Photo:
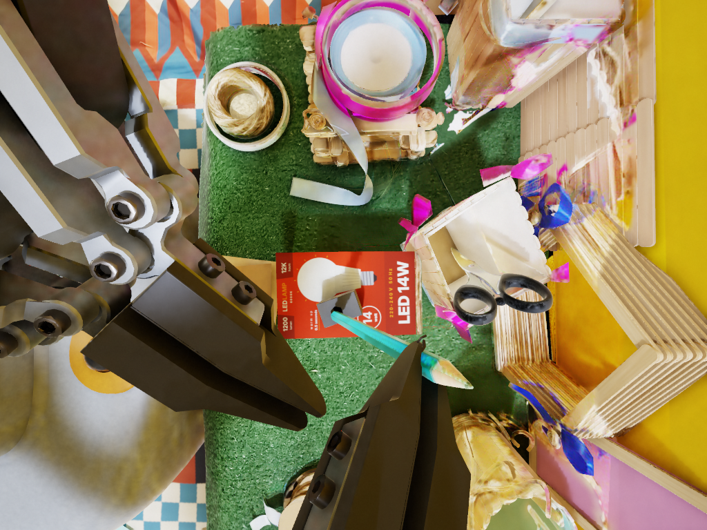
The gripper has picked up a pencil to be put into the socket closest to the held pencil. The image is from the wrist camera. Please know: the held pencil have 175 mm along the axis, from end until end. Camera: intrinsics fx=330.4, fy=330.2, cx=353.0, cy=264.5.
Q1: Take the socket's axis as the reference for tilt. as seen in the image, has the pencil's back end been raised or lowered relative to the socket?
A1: it's been raised.

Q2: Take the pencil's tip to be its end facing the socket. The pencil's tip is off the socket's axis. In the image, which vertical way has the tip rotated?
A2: Down

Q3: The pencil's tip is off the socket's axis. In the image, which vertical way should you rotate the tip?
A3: Up

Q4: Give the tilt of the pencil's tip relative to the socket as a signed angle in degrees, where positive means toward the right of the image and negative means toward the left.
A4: -16.2°

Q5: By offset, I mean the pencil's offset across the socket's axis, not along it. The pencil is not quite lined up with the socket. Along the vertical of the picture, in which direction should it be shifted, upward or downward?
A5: Upward
